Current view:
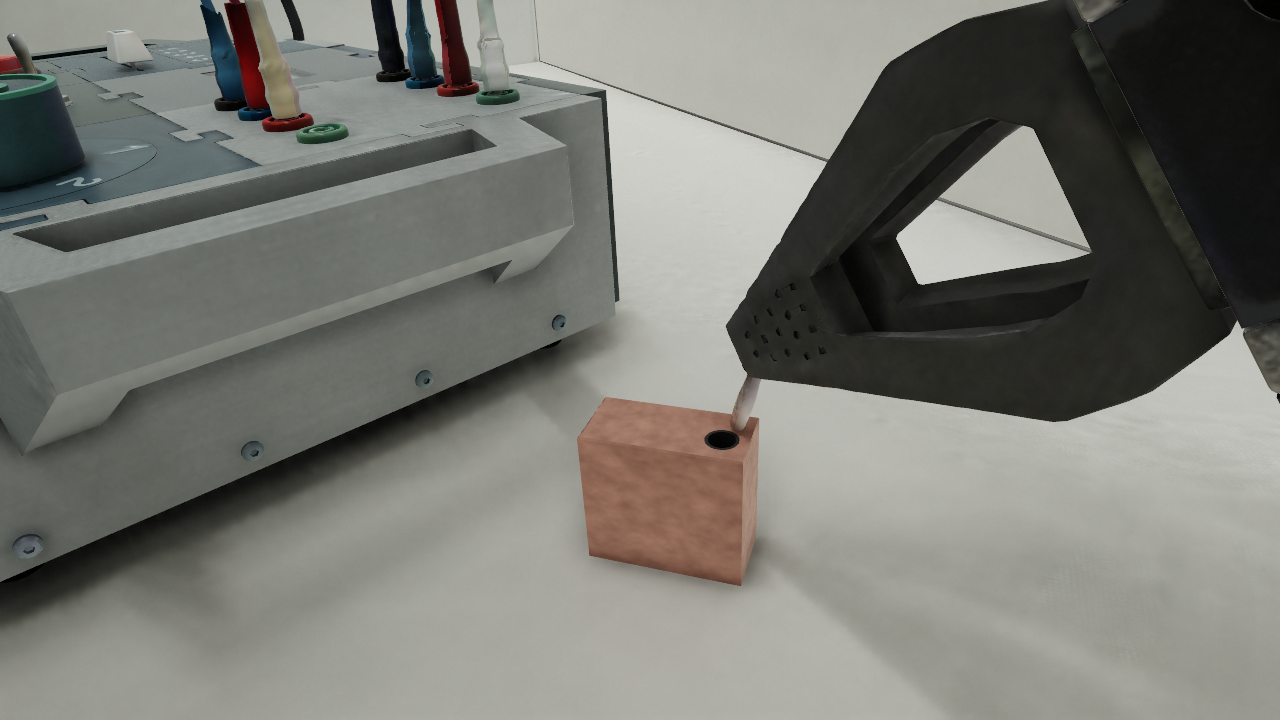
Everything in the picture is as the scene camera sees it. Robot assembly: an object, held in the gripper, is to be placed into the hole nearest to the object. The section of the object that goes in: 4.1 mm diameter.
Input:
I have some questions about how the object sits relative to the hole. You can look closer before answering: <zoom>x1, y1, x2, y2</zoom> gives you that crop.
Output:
<zoom>700, 340, 810, 450</zoom>
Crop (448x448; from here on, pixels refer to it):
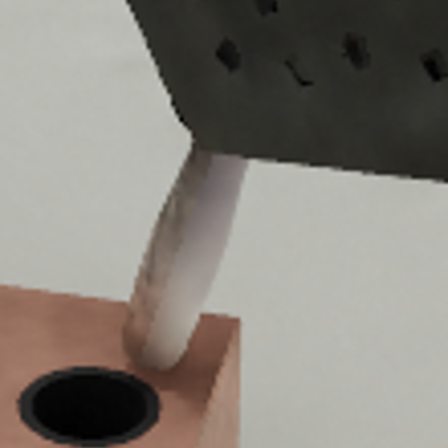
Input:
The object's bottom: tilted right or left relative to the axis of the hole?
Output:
Left
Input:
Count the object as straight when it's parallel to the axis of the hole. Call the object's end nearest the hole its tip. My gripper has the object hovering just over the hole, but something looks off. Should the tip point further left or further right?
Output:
Further right.
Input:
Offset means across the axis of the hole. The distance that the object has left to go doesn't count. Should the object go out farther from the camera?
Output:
No
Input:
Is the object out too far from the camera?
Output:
Yes
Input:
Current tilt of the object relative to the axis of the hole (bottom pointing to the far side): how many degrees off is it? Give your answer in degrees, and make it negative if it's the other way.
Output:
0
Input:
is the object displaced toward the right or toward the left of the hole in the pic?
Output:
toward the right
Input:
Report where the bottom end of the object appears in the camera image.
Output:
[147, 358]
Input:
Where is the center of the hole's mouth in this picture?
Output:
[89, 406]
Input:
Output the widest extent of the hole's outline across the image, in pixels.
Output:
116 px
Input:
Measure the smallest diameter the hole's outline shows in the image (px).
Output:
65 px
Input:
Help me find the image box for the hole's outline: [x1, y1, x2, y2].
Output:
[31, 374, 147, 439]
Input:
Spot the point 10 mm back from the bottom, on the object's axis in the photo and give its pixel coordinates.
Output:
[194, 207]
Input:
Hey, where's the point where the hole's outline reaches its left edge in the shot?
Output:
[31, 405]
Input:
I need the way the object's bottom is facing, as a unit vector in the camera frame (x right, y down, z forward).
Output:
[-0.19, 0.84, 0.50]
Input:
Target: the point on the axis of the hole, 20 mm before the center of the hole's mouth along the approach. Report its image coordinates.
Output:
[89, 83]
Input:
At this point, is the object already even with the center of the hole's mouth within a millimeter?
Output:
Yes
